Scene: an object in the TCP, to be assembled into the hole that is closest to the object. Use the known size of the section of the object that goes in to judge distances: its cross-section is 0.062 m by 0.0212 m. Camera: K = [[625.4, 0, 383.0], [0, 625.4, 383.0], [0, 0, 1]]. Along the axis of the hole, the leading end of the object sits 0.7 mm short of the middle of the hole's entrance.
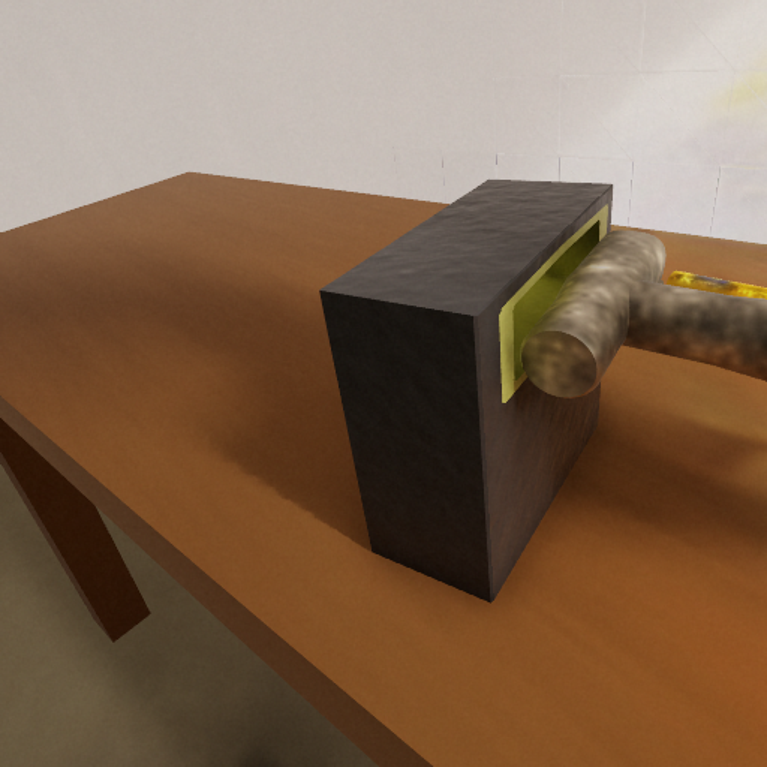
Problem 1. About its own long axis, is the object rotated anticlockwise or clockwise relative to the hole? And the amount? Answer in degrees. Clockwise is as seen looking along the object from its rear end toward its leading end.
1 degree anticlockwise
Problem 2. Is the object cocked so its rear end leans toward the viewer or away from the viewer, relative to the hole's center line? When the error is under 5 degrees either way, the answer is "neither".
neither
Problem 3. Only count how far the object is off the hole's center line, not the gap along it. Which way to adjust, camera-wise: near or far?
Far.
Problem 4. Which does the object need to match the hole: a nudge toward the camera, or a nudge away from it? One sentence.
It needs a nudge away from the camera.
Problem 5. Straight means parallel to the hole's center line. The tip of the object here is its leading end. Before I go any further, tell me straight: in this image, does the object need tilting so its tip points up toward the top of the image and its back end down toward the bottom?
No
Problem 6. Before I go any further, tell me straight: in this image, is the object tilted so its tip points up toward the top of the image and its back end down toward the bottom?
Yes
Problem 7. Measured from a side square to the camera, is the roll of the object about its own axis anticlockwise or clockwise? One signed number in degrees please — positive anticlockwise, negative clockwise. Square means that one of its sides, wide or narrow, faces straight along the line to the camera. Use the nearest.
+29
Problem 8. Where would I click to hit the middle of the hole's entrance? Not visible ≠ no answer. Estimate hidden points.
(561, 293)
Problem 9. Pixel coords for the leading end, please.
(559, 299)
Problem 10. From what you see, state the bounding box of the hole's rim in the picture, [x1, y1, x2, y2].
[512, 215, 600, 385]
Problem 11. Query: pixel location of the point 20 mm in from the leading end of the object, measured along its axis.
(635, 313)
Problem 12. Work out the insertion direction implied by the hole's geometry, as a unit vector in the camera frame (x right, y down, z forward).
[-0.82, -0.21, 0.53]
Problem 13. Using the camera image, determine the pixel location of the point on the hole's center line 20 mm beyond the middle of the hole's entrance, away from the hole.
(635, 303)
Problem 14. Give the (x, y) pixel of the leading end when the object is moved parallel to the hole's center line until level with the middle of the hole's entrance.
(557, 298)
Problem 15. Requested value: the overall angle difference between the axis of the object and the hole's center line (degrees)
4
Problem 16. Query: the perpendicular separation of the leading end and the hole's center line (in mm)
3
